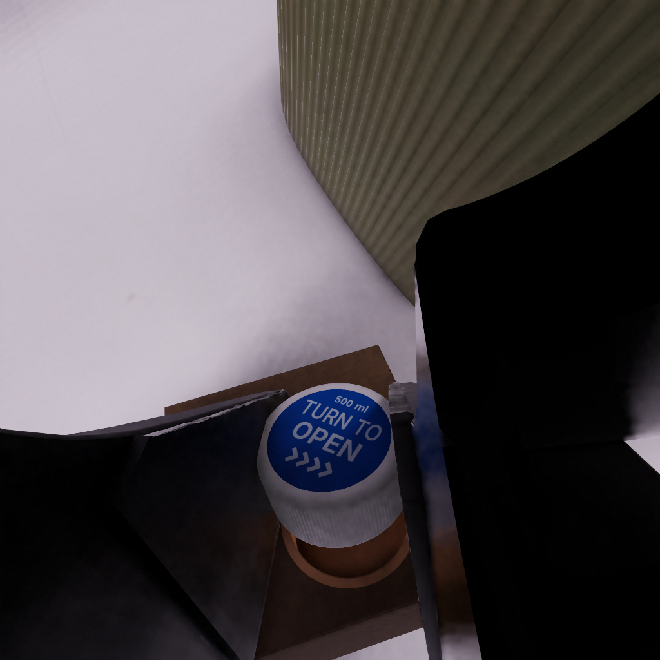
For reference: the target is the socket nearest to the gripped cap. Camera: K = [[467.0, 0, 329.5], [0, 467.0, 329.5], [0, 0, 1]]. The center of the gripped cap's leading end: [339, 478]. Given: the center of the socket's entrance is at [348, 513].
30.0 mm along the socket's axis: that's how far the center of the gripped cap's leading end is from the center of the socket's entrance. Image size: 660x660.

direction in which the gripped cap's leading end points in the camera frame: [0.16, 0.77, 0.62]
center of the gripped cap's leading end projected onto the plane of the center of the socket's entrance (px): [352, 531]
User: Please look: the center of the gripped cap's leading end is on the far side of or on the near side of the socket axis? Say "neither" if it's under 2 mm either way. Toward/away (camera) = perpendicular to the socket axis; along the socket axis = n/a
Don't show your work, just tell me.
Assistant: near side
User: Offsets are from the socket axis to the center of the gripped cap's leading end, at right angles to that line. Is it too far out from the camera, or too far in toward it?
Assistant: Too far in toward the camera, 5.0 mm.
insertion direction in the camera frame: [0.13, 0.69, 0.71]
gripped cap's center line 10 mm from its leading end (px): [332, 450]
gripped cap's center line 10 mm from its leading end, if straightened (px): [333, 455]
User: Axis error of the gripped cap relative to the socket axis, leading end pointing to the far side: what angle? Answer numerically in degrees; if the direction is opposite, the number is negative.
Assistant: -6.9
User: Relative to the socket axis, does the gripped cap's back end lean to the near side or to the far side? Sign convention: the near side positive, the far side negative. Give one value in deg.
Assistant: -6.9
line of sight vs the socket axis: 23.3°
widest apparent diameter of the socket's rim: 121 px
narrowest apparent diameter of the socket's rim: 117 px
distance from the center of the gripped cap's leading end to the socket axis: 5.0 mm
